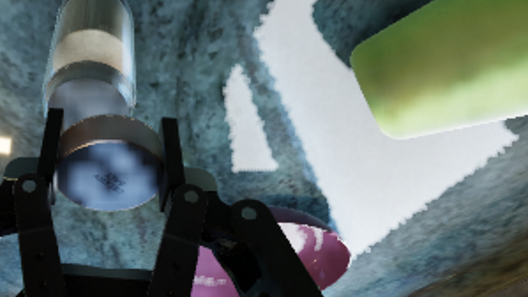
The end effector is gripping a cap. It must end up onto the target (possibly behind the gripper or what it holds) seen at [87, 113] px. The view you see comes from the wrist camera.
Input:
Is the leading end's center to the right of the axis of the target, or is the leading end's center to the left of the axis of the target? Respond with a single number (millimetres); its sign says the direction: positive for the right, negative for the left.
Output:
+10.4

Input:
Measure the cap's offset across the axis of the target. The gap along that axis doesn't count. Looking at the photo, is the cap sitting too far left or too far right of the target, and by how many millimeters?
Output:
Too far right, 10.4 mm

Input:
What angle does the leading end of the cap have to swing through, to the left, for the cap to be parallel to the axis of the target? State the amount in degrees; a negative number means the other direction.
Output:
-0.3

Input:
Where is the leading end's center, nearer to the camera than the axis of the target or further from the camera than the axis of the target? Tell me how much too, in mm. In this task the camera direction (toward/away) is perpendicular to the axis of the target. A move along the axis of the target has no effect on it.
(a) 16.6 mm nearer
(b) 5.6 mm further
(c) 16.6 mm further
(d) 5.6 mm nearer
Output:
b

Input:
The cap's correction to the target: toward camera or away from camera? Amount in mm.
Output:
Toward camera, 5.6 mm.
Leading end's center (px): (109, 153)
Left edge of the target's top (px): (42, 110)
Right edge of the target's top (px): (132, 115)
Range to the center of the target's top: 18.0 cm
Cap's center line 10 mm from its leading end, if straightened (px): (108, 171)
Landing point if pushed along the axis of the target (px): (110, 123)
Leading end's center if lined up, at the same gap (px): (85, 143)
